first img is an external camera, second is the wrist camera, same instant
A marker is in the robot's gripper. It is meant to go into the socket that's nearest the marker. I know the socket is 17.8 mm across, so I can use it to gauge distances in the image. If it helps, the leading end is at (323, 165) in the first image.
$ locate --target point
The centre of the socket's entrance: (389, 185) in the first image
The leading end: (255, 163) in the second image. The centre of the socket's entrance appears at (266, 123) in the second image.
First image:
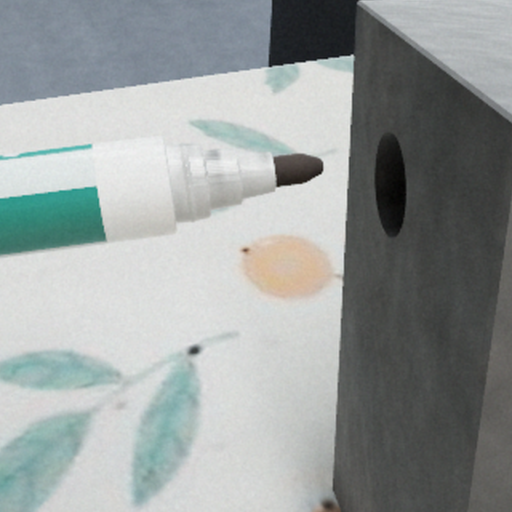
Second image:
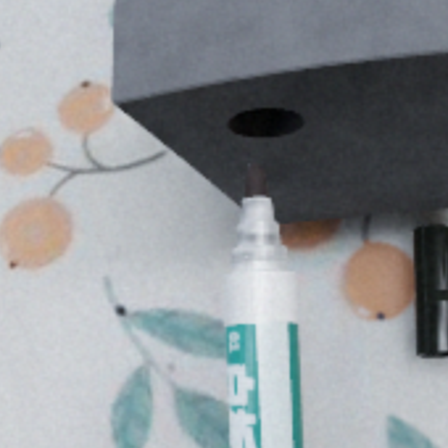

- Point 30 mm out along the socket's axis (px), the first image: (213, 196)
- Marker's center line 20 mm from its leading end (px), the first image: (204, 180)
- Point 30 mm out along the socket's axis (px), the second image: (271, 245)
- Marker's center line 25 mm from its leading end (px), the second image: (259, 271)
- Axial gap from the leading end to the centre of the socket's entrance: 0.0112 m
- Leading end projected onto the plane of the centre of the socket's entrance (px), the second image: (253, 119)
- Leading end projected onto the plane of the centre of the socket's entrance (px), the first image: (387, 161)
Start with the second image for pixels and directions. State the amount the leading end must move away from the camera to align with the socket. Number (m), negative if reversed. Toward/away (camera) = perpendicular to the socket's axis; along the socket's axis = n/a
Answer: 0.0028
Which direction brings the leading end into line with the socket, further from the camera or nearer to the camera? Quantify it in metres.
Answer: 0.0028 m further
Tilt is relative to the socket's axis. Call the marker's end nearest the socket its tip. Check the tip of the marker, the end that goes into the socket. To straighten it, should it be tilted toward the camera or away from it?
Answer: Away from it
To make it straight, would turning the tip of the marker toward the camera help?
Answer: No
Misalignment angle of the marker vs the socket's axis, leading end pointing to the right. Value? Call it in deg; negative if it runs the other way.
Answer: 0
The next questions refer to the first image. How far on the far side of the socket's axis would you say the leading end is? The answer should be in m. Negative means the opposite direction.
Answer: 0.0006
